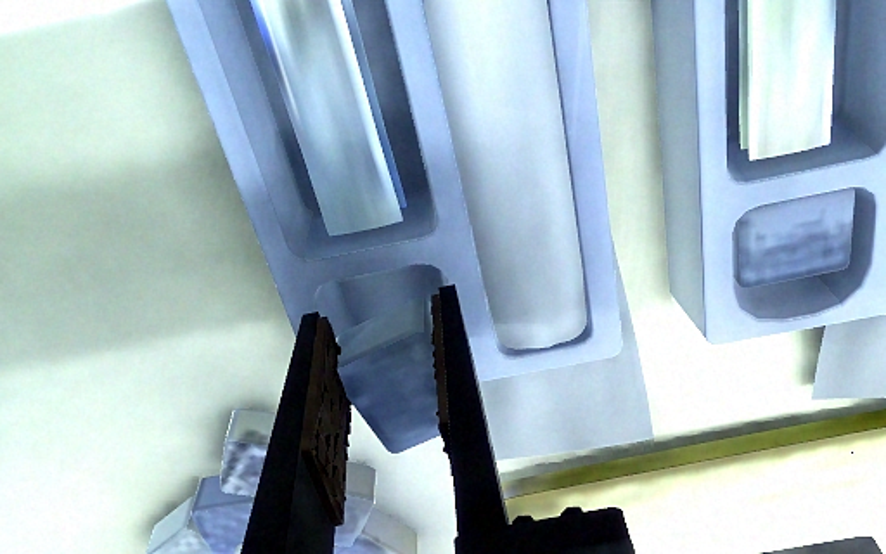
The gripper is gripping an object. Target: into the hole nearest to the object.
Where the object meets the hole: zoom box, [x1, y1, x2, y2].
[240, 140, 610, 510]
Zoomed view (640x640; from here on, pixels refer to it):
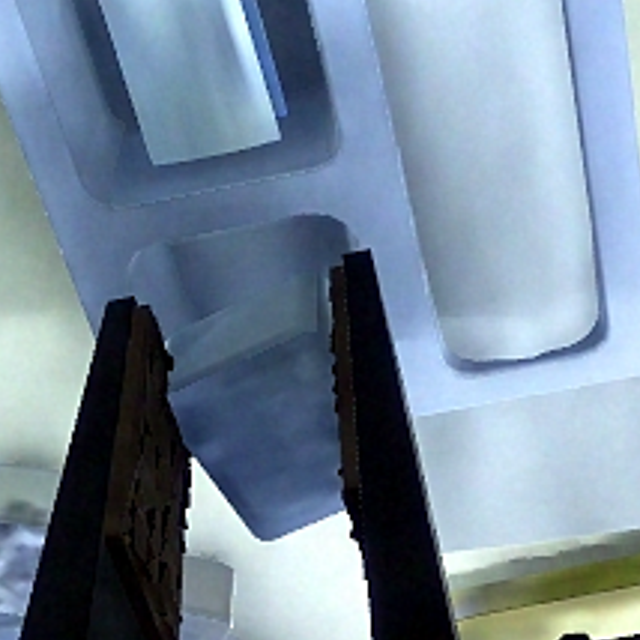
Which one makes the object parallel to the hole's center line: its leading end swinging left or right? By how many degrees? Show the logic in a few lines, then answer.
Leading end at (289, 373)
10 mm back along its center line: (288, 412)
If it were straight, that would be at (289, 415)
The difference has a component of 1.0 px left
At about 6.72 px/mm, that's 1.0 / 6.72 = 0.1 mm
Its rear end leans asin(0.1 / 10) = 1° that way, so its leading end points right
Final answer: left, 1°
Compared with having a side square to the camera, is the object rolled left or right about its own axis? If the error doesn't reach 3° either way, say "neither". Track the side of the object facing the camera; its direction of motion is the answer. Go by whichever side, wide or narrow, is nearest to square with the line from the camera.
left
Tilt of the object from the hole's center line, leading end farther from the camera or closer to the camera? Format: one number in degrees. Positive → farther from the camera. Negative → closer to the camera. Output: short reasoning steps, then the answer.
Leading end at (289, 373)
10 mm back along its center line: (288, 412)
If it were straight, that would be at (289, 415)
The difference has a component of 2.7 px closer to the camera
At about 5.19 px/mm, that's 2.7 / 5.19 = 0.5 mm
Its rear end leans asin(0.5 / 10) = 3° that way, so its leading end points farther from the camera
Final answer: 3
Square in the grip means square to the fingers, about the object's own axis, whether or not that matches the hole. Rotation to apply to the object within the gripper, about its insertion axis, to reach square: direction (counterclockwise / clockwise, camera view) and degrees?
clockwise, 16°
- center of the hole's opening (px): (257, 321)
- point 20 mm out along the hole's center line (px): (255, 399)
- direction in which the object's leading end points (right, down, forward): [-0.03, -0.49, 0.87]
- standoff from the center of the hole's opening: 13.7 mm
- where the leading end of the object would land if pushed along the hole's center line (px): (289, 321)
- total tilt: 3°
